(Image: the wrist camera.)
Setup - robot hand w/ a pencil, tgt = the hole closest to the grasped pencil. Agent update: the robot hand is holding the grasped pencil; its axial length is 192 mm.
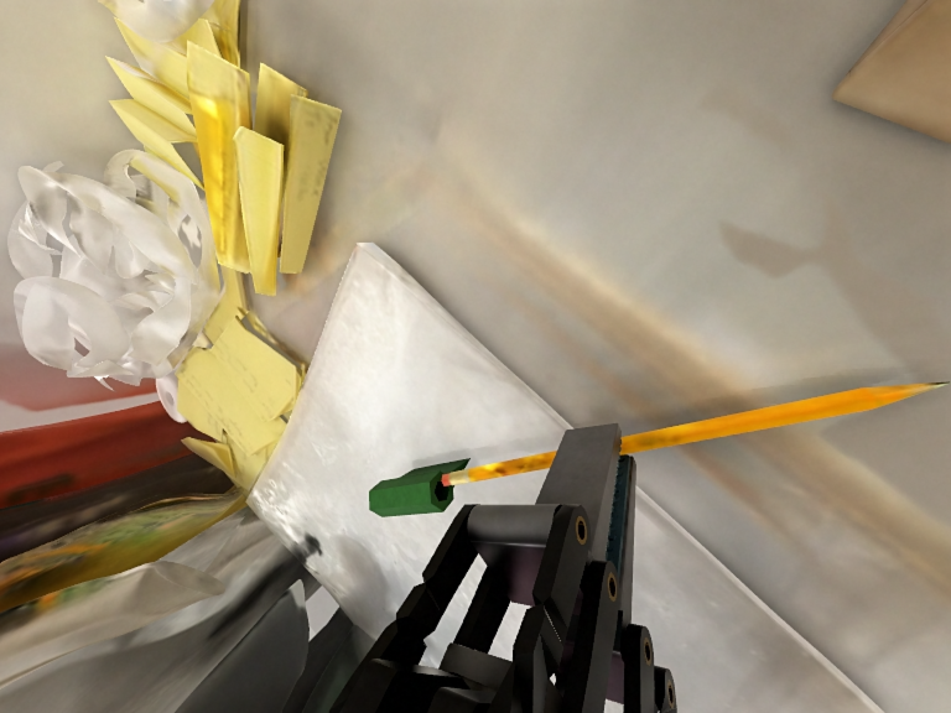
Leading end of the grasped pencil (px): (443, 480)
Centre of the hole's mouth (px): (442, 490)
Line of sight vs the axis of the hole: 47°
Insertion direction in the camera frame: [-0.78, 0.31, 0.54]
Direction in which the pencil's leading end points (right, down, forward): [-0.83, 0.32, 0.45]
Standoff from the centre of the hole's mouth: 2 mm
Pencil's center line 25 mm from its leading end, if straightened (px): (479, 475)
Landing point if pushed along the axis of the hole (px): (441, 480)
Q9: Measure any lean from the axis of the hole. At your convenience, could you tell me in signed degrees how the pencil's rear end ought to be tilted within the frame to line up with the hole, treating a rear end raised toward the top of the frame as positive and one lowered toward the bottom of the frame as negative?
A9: -2°
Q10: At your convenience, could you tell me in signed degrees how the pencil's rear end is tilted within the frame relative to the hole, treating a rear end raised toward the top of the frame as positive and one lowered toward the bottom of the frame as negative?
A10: +2°
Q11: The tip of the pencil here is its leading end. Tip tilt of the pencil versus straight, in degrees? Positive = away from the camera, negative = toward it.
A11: -6°
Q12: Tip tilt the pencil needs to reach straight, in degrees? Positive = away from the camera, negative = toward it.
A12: +6°
